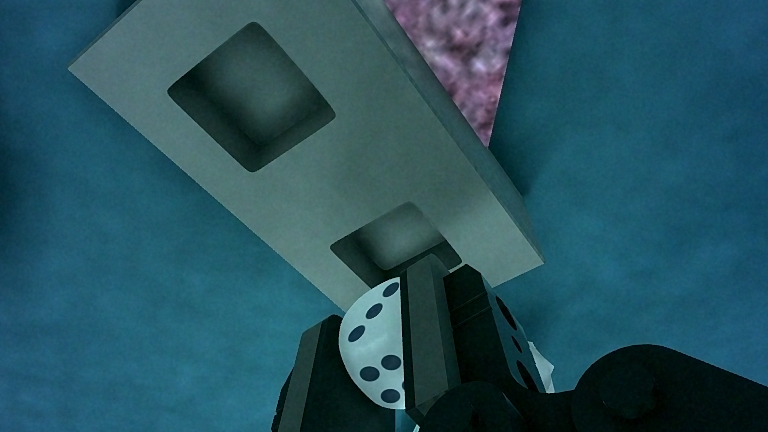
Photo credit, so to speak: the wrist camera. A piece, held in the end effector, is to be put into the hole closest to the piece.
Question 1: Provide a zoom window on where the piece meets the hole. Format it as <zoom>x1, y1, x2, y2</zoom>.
<zoom>200, 82, 550, 432</zoom>
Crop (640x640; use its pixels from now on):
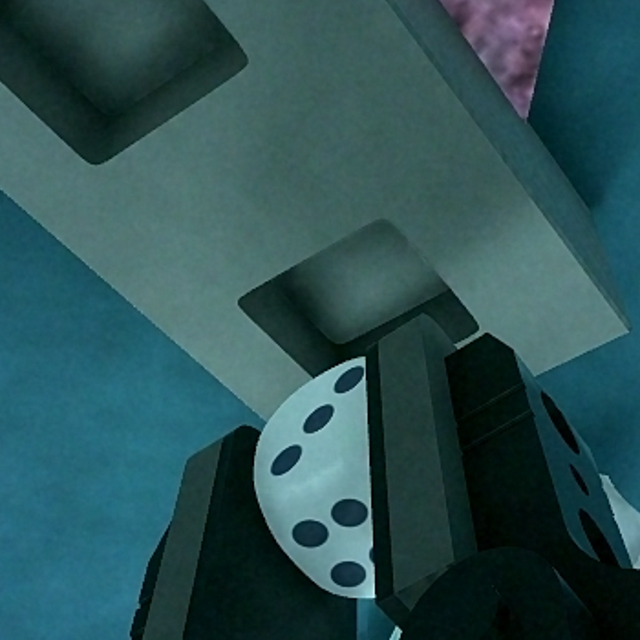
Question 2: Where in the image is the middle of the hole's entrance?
[360, 315]
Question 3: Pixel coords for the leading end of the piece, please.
[363, 423]
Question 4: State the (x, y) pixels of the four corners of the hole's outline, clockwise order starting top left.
[231, 301], [386, 213], [485, 329], [338, 402]
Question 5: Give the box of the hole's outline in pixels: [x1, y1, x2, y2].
[231, 213, 485, 402]
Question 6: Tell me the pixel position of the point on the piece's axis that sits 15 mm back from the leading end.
[369, 513]
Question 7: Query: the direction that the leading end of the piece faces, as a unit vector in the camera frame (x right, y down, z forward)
[-0.01, -0.44, 0.90]
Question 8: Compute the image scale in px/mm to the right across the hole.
7.8
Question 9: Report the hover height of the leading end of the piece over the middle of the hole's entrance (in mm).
18.4 mm
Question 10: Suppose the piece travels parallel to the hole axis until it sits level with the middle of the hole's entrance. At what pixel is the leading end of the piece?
[358, 313]
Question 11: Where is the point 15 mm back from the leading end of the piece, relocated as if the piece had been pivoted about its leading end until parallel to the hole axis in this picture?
[369, 535]
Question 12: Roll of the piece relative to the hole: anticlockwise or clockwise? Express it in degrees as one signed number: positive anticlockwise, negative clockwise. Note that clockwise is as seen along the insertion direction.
-1
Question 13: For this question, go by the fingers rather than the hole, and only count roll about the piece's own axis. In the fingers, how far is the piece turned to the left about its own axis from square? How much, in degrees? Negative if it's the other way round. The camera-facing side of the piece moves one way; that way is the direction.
-1
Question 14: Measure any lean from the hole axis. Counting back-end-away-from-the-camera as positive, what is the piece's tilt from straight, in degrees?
-12 degrees
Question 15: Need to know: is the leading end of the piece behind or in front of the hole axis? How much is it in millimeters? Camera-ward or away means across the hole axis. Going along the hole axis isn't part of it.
in front, 0.3 mm
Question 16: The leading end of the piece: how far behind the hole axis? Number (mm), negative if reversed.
-0.3
